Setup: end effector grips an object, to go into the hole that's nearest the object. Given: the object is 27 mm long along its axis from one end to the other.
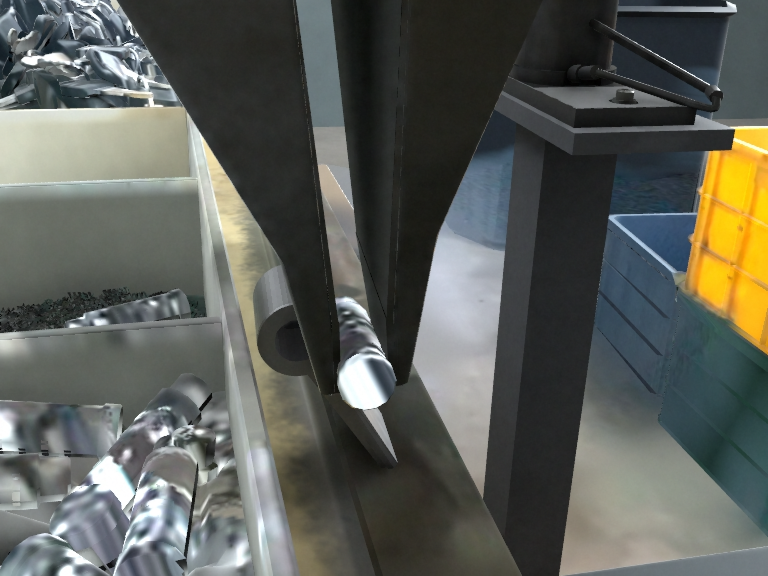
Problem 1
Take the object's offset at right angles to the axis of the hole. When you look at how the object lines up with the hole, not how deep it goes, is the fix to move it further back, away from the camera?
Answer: Yes
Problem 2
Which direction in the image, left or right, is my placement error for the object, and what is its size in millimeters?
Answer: Right, 9.0 mm
